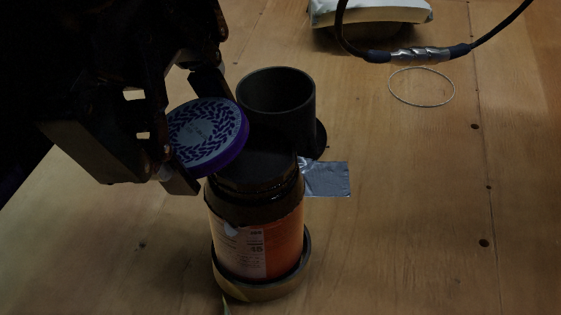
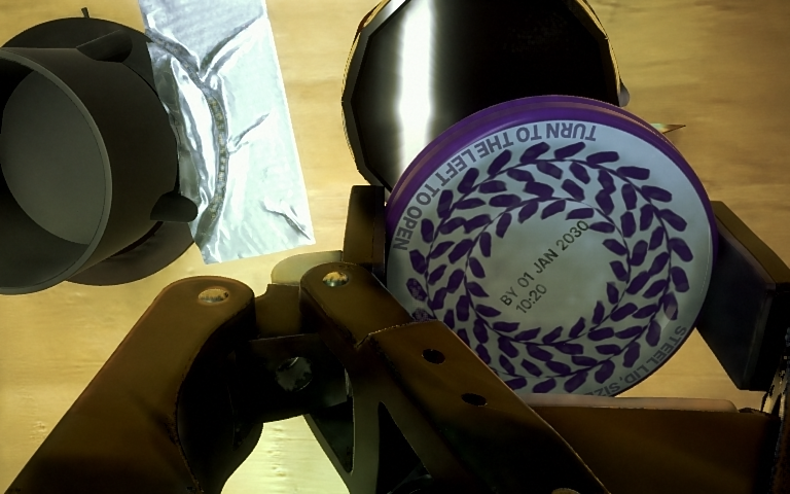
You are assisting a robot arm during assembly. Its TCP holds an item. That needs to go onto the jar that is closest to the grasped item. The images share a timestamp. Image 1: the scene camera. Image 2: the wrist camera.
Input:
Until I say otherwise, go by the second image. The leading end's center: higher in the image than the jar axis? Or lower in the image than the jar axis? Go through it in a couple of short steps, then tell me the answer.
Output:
Leading end at (540, 257), jar at (478, 106)
Gap along the axis ≈ 15.8 mm
Pushed straight on, it lands at (534, 242)
Its miss has a component of 135.4 px down in the image
Scale that way ≈ 4.58 px/mm
Offset = 135.4 / 4.58 = 29.6 mm
Answer: lower
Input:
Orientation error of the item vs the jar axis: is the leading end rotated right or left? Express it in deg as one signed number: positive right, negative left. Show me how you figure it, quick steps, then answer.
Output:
Leading end at (540, 257)
10 mm back along its center line: (549, 279)
If it were straight, that would be at (544, 267)
The difference has a component of 5.6 px right
At about 5.35 px/mm, that's 5.6 / 5.35 = 1.0 mm
Its back end leans asin(1.0 / 10) = 6° that way, so its leading end points left
Answer: -6
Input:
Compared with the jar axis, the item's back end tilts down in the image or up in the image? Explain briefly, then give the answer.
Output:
Leading end at (540, 257)
10 mm back along its center line: (549, 279)
If it were straight, that would be at (544, 267)
The difference has a component of 12.2 px down in the image
At about 5.15 px/mm, that's 12.2 / 5.15 = 2.4 mm
Its back end leans asin(2.4 / 10) = 14° that way, so its leading end points up in the image
Answer: down
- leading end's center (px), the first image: (200, 140)
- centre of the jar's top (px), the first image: (251, 151)
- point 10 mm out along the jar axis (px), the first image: (250, 140)
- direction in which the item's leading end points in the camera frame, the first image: [0.27, 0.65, 0.71]
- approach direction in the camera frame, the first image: [0.02, 0.71, 0.70]
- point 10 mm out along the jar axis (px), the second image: (478, 107)
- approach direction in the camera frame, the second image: [0.10, -0.19, 0.98]
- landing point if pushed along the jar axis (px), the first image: (203, 158)
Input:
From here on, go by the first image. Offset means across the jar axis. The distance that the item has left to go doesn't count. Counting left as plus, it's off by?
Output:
32.3 mm
